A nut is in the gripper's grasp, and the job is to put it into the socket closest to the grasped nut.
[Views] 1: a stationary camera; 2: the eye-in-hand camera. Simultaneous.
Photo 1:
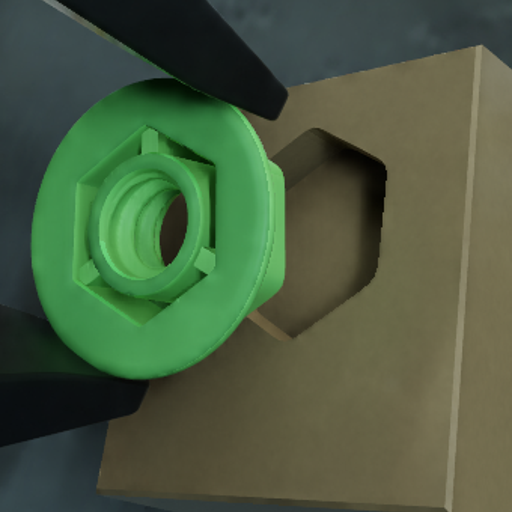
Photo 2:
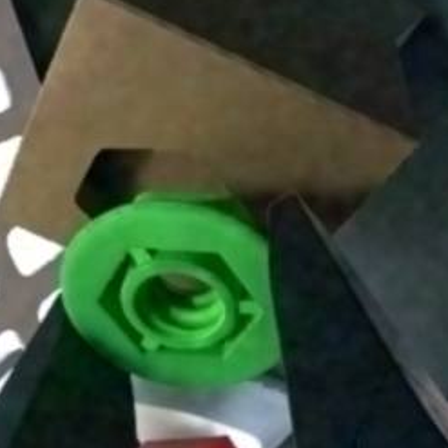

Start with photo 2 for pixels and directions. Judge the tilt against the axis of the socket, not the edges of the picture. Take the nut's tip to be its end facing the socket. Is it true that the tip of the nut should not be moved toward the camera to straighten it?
No
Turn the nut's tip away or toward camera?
toward
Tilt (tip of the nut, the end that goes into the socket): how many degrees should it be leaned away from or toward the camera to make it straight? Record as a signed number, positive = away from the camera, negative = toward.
-14°
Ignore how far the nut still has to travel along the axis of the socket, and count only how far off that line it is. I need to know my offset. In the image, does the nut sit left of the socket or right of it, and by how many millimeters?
Right of it, 7 mm
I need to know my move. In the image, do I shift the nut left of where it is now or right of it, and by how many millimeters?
Left of it, 7 mm
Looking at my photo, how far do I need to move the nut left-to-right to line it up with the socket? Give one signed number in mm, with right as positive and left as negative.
-7 mm
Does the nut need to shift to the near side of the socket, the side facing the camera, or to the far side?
far
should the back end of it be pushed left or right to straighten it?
right
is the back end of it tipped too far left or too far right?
left
